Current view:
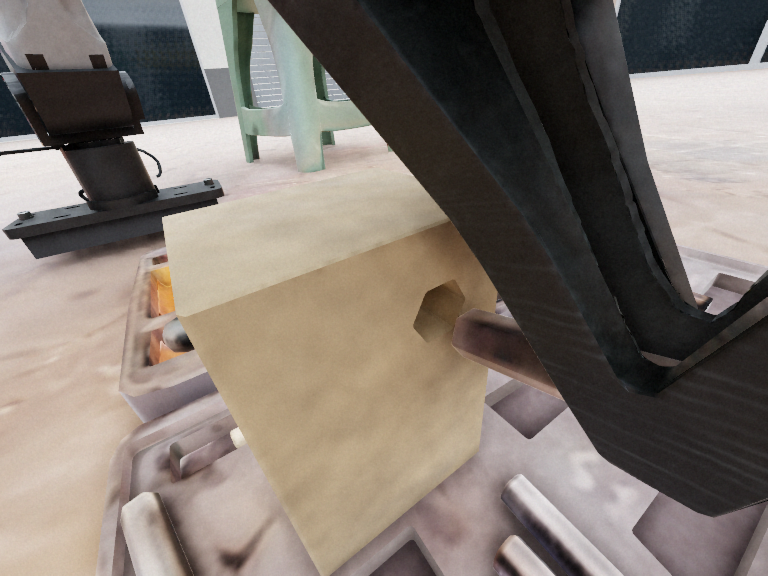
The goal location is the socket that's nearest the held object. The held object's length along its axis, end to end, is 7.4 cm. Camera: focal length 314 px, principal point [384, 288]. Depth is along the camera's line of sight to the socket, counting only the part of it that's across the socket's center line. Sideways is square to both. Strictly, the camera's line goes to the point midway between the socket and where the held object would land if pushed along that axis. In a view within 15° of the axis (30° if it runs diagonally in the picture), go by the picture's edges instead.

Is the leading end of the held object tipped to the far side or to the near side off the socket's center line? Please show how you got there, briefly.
Leading end at [465, 331]
10 mm back along its center line: [504, 344]
If it were straight, that would be at [502, 356]
The difference has a component of 3.5 px to the near side
At about 2.21 px/mm, that's 3.5 / 2.21 = 1.6 mm
Its tail end leans asin(1.6 / 10) = 9° that way, so its leading end points to the far side
So: far side

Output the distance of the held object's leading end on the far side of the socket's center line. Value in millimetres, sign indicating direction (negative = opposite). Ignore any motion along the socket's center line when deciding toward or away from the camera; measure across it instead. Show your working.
Leading end at [465, 331], socket at [440, 311]
Gap along the axis ≈ 3.5 mm
Pushed straight in, it lands at [454, 324]
Its miss has a component of 18.7 px to the far side
Scale that way ≈ 2.58 px/mm
Offset = 18.7 / 2.58 = 7.2 mm
So: +7.2

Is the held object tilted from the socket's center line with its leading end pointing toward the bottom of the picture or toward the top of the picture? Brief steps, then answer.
Leading end at [465, 331]
10 mm back along its center line: [504, 344]
If it were straight, that would be at [502, 356]
The difference has a component of 10.5 px toward the top of the picture
At about 5.0 px/mm, that's 10.5 / 5.0 = 2.1 mm
Its tail end leans asin(2.1 / 10) = 12° that way, so its leading end points toward the bottom of the picture
So: down
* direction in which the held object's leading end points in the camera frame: [-0.55, -0.15, 0.82]
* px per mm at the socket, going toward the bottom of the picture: 4.6
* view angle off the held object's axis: 51°
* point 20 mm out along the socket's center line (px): [520, 365]
